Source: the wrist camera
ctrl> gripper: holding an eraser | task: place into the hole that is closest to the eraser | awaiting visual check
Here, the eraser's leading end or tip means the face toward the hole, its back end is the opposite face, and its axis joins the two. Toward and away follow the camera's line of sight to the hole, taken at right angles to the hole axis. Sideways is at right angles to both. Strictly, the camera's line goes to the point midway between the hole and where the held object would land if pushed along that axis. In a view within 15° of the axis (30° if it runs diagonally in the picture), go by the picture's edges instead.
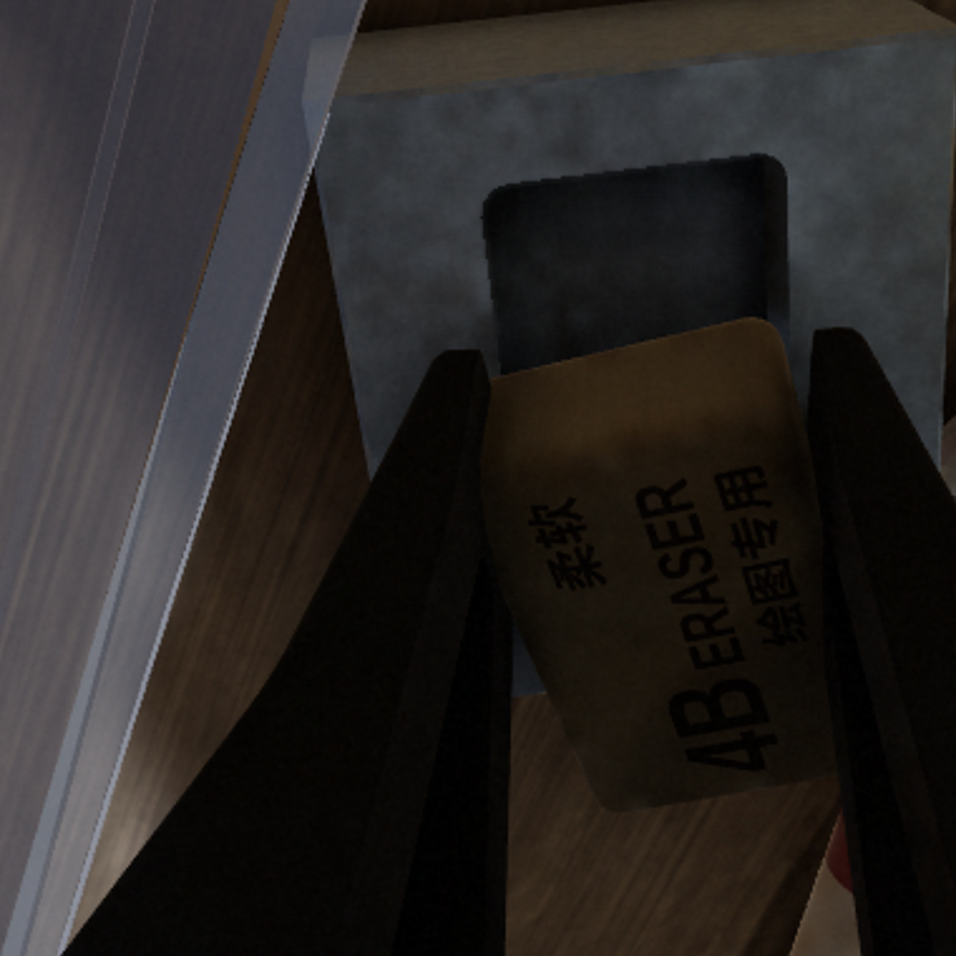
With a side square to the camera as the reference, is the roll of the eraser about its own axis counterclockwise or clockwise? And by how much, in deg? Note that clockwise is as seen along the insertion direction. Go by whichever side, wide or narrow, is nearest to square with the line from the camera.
13° counterclockwise
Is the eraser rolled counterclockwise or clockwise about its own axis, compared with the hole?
counterclockwise
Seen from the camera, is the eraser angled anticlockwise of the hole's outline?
Yes
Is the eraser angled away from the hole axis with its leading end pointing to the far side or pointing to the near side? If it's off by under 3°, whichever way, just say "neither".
near side
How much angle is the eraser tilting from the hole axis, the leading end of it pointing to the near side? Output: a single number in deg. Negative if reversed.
5
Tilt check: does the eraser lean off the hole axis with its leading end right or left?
right
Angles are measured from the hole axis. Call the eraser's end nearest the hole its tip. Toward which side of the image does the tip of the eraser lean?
Right
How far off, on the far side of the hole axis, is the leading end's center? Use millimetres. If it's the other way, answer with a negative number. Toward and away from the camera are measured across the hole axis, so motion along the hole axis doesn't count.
7.5
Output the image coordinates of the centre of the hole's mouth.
(648, 385)
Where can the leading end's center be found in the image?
(679, 527)
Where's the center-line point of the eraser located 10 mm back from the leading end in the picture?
(681, 608)
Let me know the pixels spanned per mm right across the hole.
11.2
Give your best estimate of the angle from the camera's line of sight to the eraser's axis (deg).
40
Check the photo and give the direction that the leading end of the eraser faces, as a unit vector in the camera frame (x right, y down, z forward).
[0.02, -0.59, 0.80]
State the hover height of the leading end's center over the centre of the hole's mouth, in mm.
12.0
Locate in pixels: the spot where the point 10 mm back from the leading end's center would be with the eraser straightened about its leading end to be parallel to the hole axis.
(704, 593)
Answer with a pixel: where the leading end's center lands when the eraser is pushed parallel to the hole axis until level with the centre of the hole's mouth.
(654, 461)
